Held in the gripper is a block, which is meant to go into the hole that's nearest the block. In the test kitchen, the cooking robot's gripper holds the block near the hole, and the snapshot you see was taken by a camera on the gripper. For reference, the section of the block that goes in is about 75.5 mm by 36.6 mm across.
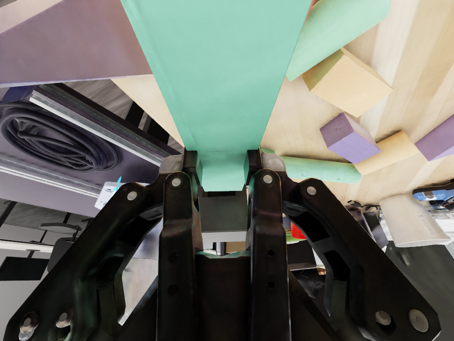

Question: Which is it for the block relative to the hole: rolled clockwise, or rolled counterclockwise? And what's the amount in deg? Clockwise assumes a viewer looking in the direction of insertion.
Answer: 0.2 deg clockwise

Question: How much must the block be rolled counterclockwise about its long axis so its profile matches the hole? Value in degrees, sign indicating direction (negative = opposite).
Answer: 0.2

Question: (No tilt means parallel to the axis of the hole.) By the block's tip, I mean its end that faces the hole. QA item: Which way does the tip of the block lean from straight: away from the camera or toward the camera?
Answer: The tip leans 13.2° away from the camera.

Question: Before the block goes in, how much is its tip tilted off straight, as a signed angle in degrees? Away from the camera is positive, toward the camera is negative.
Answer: +13.2°

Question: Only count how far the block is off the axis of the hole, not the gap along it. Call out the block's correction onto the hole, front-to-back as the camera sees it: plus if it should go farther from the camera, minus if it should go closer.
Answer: +8 mm

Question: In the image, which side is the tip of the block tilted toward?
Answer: Left

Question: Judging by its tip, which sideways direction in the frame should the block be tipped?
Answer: Right
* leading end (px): (223, 156)
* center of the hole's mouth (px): (219, 167)
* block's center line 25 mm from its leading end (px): (222, 144)
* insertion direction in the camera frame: [0.10, 0.55, 0.83]
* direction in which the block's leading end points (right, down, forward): [-0.01, 0.36, 0.93]
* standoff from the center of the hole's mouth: 31 mm
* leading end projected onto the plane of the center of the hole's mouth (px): (226, 172)
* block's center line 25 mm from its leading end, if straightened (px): (219, 140)
